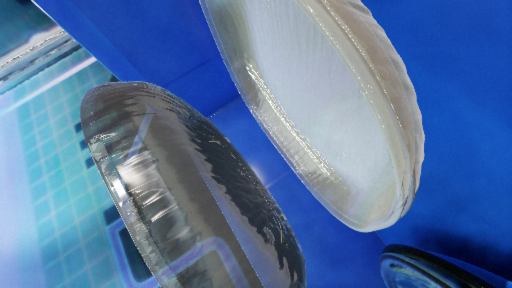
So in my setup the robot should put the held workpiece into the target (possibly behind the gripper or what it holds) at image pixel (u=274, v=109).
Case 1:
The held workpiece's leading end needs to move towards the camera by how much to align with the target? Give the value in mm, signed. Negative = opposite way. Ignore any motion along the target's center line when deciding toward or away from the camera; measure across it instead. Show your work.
Leading end at x=243, y=171, target at x=274, y=109
Gap along the axis ≈ 31.4 mm
Pushed straight in, it lands at x=289, y=141
Its miss has a component of 4.5 px farther from the camera
Scale that way ≈ 0.41 px/mm
Offset = 4.5 / 0.41 = 11.0 mm
=> 11.0

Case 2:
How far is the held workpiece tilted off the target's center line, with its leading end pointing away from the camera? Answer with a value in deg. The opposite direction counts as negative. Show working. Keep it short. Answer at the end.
If it were straight, the held workpiece would be seen about 91° from end-on
It's seen about 99° from end-on
Its back end leans 99 - 91 = 8° farther from the camera, so its leading end points closer to the camera
=> -8

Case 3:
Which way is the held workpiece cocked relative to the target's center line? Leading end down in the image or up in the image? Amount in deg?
Up, 5 deg

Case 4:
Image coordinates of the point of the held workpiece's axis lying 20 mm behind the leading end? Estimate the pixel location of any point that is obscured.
x=216, y=193

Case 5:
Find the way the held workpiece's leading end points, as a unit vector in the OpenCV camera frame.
[0.78, -0.62, -0.05]
